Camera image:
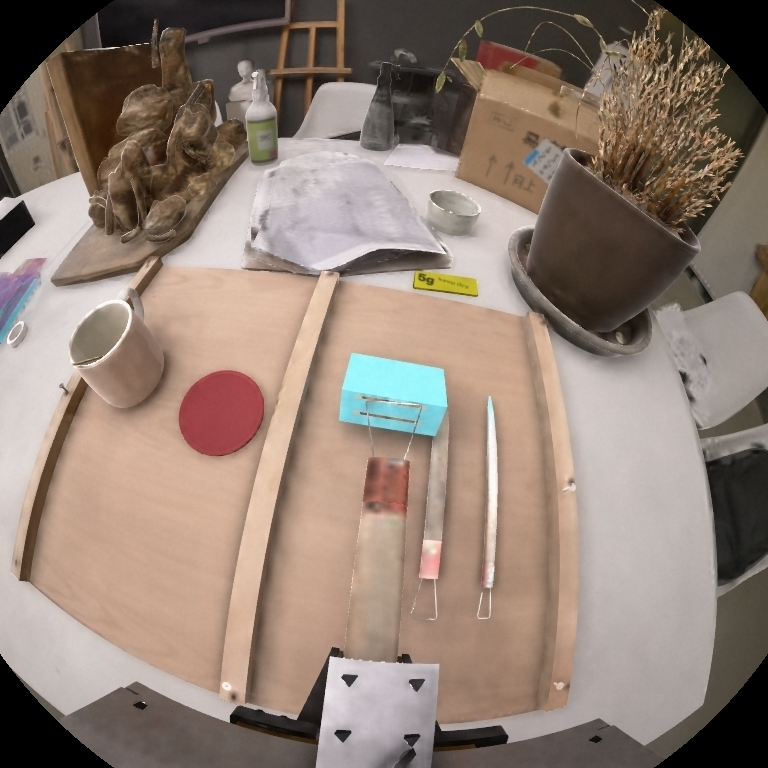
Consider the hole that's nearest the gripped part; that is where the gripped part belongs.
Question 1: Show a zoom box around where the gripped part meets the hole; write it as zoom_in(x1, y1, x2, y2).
zoom_in(260, 330, 520, 590)
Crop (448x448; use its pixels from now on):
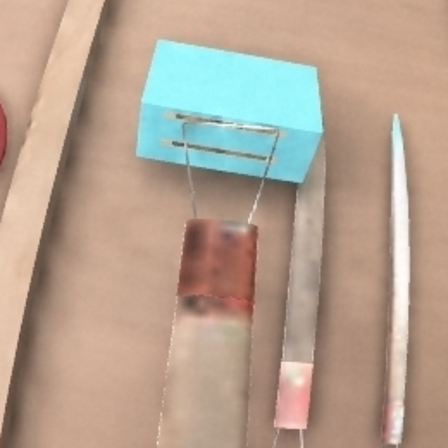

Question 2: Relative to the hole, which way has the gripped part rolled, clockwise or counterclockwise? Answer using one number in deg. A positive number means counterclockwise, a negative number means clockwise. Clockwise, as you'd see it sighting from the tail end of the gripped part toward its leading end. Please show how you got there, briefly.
Across its leading end, its midline runs from [184, 120] to [278, 128]
Matched to the hole, that would run from [184, 116] to [277, 131]
So it's rolled about 7° counterclockwise
Final answer: 7

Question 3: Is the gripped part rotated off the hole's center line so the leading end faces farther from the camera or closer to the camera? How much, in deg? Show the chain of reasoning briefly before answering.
If it were straight, the gripped part would be seen about 43° from end-on
It's seen about 52° from end-on
Its tail end leans 52 - 43 = 9° farther from the camera, so its leading end points closer to the camera
Final answer: Closer, 9°

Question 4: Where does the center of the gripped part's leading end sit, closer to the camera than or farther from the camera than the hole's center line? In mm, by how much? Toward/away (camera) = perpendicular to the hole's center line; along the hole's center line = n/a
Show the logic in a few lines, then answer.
Leading end at [231, 124], hole at [225, 124]
Gap along the axis ≈ 0.2 mm
Pushed straight in, it lands at [231, 124]
Its miss has a component of 0.8 px closer to the camera
Scale that way ≈ 1.72 px/mm
Offset = 0.8 / 1.72 = 0.5 mm
Final answer: Closer, 0.5 mm
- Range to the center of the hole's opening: 23.8 cm
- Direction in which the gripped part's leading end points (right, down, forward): [0.09, -0.75, 0.66]
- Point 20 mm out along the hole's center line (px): [223, 158]
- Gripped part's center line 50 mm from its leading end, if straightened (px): [224, 217]
